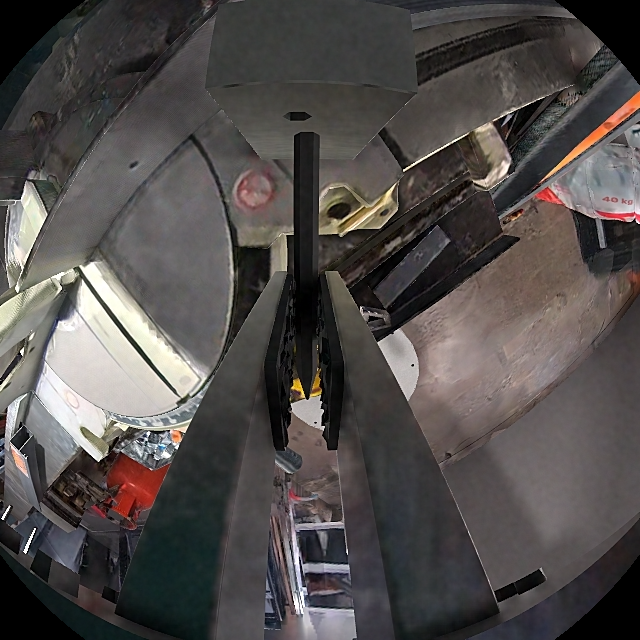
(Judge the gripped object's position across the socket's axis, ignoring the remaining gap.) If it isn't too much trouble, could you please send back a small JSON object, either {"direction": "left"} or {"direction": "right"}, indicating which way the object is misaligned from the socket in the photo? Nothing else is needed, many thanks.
{"direction": "right"}
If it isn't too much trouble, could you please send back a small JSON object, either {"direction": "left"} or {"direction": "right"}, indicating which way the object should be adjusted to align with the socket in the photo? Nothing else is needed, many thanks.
{"direction": "left"}
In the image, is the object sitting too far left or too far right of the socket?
Right
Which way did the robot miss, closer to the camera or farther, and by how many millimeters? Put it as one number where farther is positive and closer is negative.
-9 mm
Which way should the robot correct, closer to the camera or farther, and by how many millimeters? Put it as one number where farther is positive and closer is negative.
+9 mm
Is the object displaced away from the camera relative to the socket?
No
